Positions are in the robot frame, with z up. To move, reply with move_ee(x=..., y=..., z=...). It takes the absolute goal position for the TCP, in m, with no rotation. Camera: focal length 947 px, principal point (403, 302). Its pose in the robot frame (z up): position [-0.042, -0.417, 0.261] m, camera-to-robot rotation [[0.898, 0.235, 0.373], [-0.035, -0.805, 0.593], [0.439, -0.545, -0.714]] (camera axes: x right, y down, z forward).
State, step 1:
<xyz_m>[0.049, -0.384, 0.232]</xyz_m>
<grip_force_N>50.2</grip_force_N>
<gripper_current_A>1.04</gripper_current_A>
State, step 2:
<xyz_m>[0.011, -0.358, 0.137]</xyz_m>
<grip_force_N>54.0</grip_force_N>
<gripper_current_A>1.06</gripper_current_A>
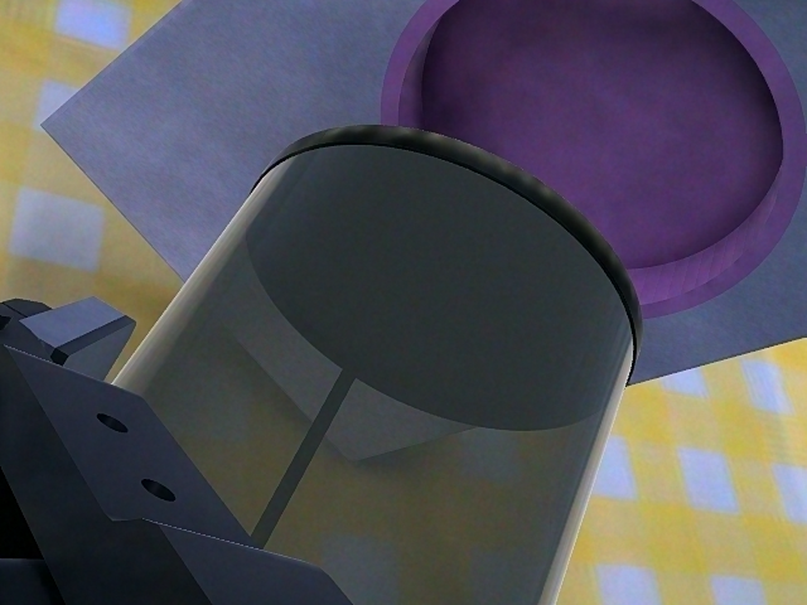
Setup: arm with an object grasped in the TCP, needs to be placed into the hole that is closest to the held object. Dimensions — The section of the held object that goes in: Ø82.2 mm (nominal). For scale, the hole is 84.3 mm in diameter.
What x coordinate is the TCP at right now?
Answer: 0.011

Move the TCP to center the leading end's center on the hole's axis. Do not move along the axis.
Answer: move_ee(x=0.020, y=-0.363, z=0.154)

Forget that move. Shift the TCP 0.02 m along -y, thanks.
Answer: move_ee(x=0.011, y=-0.378, z=0.137)

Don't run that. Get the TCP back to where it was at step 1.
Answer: move_ee(x=0.049, y=-0.384, z=0.232)
